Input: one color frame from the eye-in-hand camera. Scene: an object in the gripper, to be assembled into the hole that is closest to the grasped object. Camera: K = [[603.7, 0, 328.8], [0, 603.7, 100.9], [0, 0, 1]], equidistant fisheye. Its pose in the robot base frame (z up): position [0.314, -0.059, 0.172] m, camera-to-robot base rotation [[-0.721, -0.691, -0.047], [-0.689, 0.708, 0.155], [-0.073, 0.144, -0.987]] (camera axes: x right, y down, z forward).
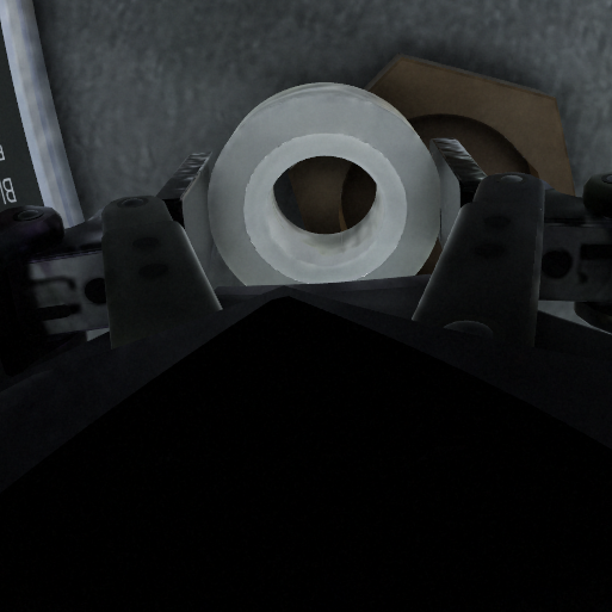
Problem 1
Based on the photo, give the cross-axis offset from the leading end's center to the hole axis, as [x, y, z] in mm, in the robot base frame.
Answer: [-28.2, -14.1, 0.0]

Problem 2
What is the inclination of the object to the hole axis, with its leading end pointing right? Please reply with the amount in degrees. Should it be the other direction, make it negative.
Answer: -4.9

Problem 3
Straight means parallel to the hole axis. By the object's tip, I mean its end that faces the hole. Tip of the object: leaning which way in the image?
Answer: Left

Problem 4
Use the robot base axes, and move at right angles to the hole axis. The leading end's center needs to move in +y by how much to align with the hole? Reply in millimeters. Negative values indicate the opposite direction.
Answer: -14.1

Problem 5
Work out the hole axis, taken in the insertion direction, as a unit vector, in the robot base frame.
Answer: [0.00, 0.00, -1.00]

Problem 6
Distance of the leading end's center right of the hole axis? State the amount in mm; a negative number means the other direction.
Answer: -29.2

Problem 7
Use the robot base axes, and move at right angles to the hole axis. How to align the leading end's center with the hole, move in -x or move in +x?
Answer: -x

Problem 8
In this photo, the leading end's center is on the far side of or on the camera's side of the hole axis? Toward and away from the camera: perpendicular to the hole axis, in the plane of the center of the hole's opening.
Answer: camera's side

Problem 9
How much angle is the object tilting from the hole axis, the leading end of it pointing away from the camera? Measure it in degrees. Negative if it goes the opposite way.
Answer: -1.4
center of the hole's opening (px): (442, 211)
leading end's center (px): (329, 185)
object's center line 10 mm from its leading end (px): (329, 198)
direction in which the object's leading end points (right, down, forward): [-0.01, -0.16, 0.99]
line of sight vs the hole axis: 19.8°
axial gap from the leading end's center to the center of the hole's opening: 8.2 mm
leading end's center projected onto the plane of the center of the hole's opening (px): (331, 177)
